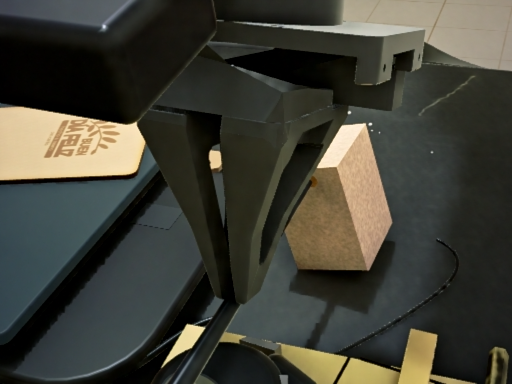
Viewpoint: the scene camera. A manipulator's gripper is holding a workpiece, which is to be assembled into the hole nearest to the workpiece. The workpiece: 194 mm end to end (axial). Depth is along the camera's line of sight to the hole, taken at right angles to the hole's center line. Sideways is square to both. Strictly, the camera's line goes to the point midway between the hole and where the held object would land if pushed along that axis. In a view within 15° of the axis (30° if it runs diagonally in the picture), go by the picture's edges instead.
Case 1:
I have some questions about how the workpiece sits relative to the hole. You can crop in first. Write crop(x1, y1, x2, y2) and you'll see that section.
crop(260, 130, 360, 230)
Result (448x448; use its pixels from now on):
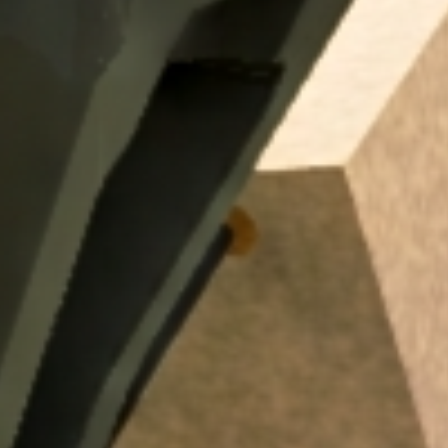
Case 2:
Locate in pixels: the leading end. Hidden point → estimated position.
(218, 234)
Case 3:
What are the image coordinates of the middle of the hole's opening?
(229, 230)
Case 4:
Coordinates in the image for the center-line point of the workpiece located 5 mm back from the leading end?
(200, 262)
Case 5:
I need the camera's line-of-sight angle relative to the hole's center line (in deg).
39°
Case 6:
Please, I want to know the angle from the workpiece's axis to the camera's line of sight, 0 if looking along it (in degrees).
41°
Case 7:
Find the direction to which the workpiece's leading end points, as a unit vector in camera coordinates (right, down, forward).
[0.42, -0.56, 0.71]
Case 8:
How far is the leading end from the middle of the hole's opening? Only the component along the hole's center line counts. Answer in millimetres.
1 mm
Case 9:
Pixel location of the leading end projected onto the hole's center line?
(224, 236)
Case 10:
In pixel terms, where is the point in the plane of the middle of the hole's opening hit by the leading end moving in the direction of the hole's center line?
(223, 228)
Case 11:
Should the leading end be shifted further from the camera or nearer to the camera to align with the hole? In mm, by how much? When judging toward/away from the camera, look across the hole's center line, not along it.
0 mm
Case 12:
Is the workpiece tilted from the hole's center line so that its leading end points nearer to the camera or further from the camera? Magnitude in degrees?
Nearer, 2°
